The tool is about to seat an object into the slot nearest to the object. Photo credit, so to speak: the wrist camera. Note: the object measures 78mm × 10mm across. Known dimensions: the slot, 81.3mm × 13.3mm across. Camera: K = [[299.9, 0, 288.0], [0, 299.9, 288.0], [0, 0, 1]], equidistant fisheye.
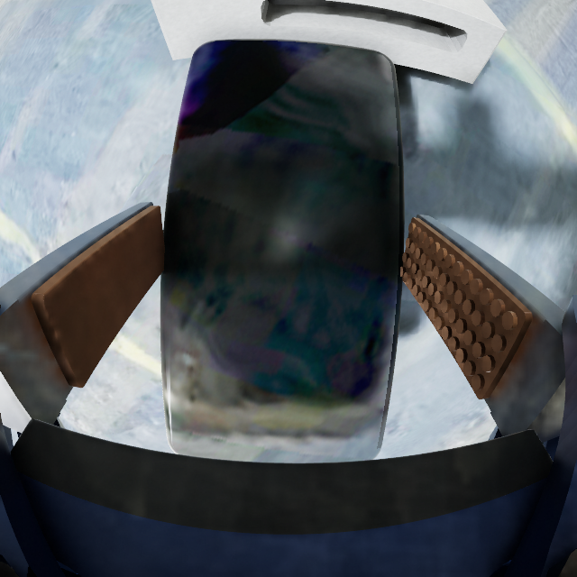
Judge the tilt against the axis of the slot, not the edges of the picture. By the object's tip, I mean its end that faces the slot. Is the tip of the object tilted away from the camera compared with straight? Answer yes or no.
no
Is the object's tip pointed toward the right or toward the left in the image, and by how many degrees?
Toward the right, 3°
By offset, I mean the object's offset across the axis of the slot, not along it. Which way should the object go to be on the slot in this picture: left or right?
right
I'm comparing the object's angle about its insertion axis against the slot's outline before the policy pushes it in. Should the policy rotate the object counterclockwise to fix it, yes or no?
Yes.
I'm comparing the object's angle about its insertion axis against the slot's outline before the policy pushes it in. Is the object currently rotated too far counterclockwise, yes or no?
No.
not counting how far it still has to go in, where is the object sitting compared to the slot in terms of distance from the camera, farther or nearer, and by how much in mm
farther, 7.3 mm
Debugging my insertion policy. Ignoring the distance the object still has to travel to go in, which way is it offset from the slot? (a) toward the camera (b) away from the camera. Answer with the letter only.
b
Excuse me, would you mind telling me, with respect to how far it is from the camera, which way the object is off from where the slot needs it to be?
Too far from the camera
